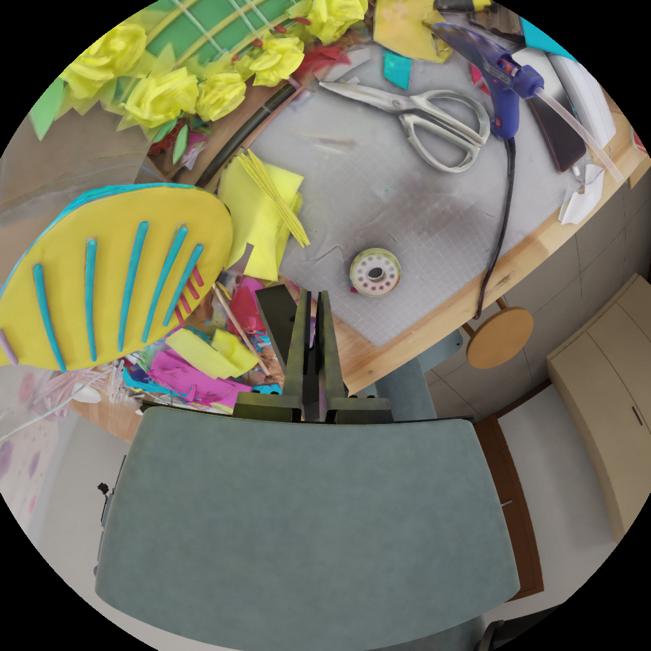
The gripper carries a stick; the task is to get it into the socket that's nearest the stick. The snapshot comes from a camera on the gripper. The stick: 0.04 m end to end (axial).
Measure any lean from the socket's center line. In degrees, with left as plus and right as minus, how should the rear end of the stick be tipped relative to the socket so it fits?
+4°
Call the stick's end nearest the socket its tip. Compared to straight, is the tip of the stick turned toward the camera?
No
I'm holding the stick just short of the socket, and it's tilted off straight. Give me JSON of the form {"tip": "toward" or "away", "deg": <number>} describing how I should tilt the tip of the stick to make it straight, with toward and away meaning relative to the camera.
{"tip": "toward", "deg": 17}
